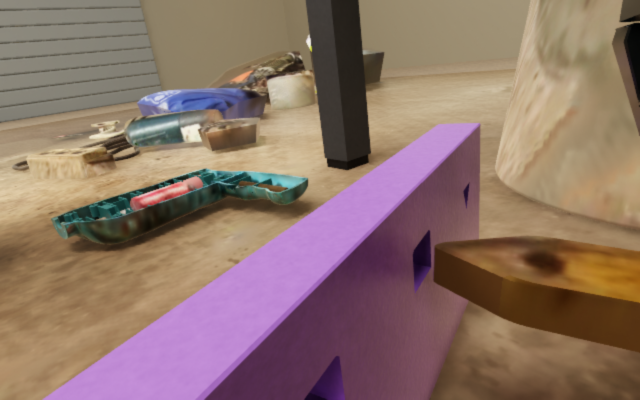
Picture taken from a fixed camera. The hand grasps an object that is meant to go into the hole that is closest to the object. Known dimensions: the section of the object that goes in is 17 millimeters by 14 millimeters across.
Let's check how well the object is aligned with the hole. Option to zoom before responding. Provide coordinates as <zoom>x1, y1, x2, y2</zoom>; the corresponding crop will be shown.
<zoom>320, 80, 640, 400</zoom>
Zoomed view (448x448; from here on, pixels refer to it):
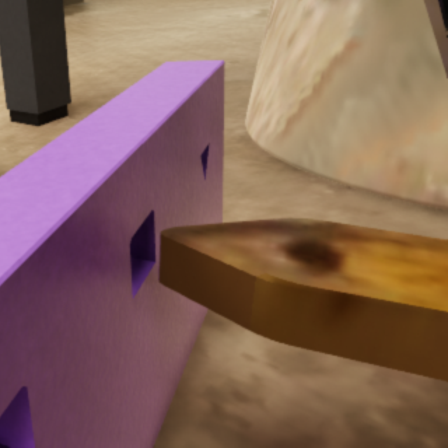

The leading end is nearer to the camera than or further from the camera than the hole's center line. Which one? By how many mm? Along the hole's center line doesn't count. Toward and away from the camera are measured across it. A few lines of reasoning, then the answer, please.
Leading end at (159, 254), hole at (143, 252)
Gap along the axis ≈ 4.5 mm
Pushed straight in, it lands at (140, 251)
Its miss has a component of 3.2 px nearer to the camera
Scale that way ≈ 1.21 px/mm
Offset = 3.2 / 1.21 = 2.6 mm
=> 2.6 mm nearer

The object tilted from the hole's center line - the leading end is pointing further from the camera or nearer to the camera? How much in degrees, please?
5° nearer
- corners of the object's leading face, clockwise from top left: (162, 225), (160, 275), (156, 283), (158, 232)
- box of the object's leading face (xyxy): [156, 225, 162, 283]
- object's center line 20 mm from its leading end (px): (253, 271)
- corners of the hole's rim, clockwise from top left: (154, 207), (155, 261), (132, 300), (129, 240)
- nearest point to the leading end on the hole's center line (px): (162, 254)
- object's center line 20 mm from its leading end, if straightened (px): (252, 269)
